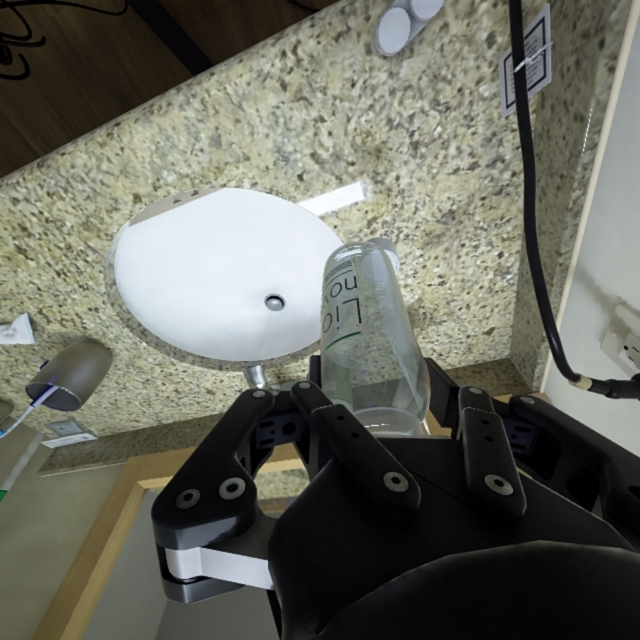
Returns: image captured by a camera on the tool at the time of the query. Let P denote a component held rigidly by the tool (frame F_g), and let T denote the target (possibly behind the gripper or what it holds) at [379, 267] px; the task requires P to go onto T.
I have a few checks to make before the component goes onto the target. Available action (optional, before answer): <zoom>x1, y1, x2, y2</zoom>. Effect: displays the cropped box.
<zoom>260, 180, 430, 350</zoom>
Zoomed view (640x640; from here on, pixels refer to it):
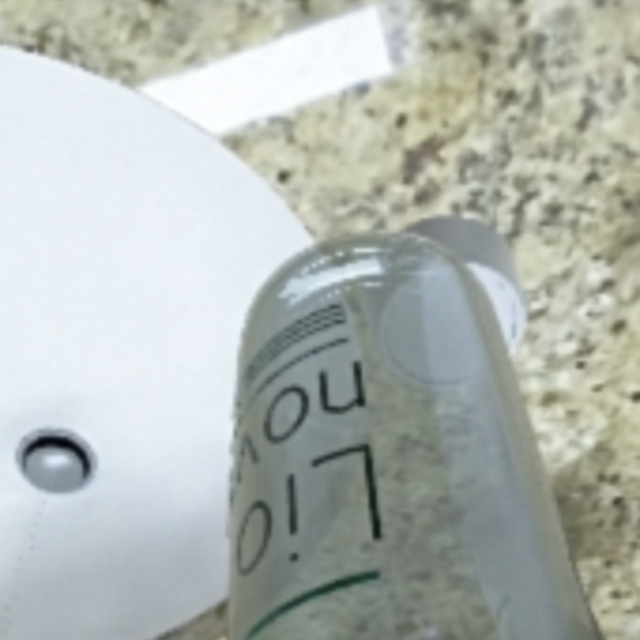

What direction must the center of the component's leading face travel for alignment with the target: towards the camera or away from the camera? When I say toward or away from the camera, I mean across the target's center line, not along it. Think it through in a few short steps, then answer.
Leading end at (365, 338), target at (450, 329)
Gap along the axis ≈ 4.9 mm
Pushed straight on, it lands at (363, 327)
Its miss has a component of 23.2 px towards the camera
Scale that way ≈ 3.92 px/mm
Offset = 23.2 / 3.92 = 5.9 mm
=> Away

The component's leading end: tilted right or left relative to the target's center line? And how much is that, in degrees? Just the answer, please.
1° right

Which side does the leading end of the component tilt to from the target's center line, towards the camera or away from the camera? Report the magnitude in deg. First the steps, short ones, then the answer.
Leading end at (365, 338)
50 mm back along its center line: (386, 495)
If it were straight, that would be at (387, 476)
The difference has a component of 19.5 px away from the camera
At about 4.27 px/mm, that's 19.5 / 4.27 = 4.6 mm
Its back end leans asin(4.6 / 50) = 5° that way, so its leading end points towards the camera
=> 5° towards

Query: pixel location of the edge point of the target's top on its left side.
(377, 348)

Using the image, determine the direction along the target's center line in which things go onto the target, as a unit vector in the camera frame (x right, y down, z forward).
[0.02, -0.64, 0.77]

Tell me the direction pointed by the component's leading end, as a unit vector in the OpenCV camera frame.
[0.02, -0.71, 0.71]
